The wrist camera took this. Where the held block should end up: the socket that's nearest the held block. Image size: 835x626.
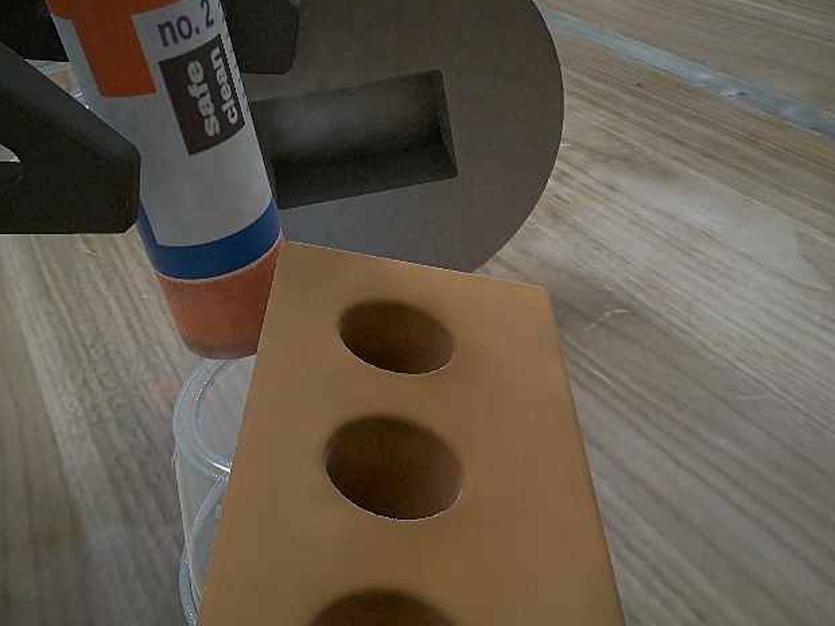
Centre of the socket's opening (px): (356, 142)
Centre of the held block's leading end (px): (407, 325)
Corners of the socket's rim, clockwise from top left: (244, 103), (448, 67), (458, 177), (271, 211)
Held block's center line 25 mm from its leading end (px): (406, 416)
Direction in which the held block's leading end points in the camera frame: [-0.01, -0.60, 0.80]
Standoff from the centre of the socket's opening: 91.9 mm
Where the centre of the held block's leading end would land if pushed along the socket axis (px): (352, 125)
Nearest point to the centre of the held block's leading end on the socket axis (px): (412, 346)

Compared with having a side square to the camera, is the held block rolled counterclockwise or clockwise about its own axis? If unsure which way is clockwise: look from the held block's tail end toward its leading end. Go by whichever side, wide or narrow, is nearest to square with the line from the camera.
Clockwise

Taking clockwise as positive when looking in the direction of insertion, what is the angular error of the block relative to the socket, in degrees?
19°

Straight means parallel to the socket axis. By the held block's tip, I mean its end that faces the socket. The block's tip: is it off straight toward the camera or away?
Away, by 2°.

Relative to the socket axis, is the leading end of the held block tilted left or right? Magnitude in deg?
10° right

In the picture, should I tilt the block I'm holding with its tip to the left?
Yes

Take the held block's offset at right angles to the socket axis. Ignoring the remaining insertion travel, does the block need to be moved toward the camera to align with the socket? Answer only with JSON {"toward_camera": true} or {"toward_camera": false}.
{"toward_camera": false}

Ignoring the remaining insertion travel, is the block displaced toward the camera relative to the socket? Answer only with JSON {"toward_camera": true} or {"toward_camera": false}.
{"toward_camera": true}
